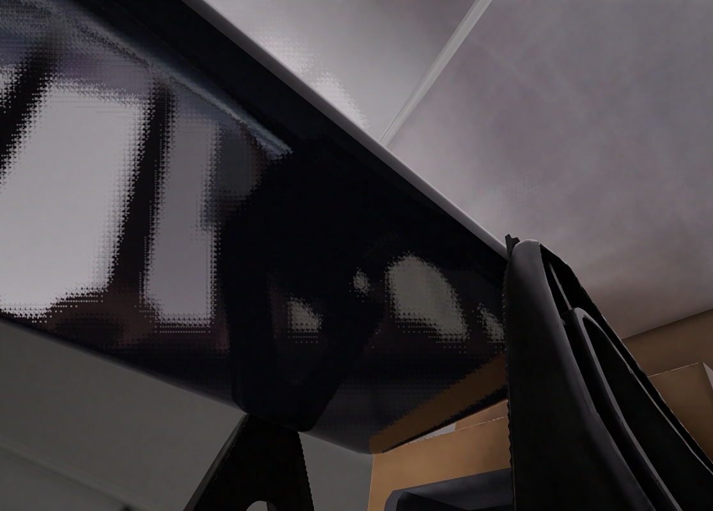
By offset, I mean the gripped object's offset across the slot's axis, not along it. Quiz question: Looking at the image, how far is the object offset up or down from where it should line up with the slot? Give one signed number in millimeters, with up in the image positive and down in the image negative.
+15.9 mm
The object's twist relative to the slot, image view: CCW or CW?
CCW
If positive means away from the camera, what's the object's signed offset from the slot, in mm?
+1.8 mm
